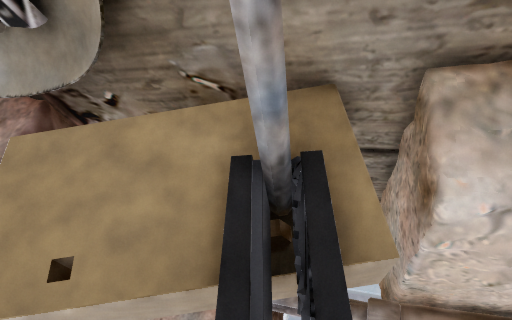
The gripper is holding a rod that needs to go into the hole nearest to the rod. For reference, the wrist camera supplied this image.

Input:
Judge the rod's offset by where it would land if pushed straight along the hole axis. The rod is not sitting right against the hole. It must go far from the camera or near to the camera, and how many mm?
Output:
Near to the camera, by 8.9 mm.

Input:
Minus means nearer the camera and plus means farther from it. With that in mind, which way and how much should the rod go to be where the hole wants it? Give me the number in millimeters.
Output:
-8.9 mm

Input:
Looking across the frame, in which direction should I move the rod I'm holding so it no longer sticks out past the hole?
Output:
To the left.

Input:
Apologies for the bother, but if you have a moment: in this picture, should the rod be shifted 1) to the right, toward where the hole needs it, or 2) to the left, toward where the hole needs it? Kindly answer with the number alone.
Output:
2

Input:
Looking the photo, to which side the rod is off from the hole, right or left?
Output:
Right
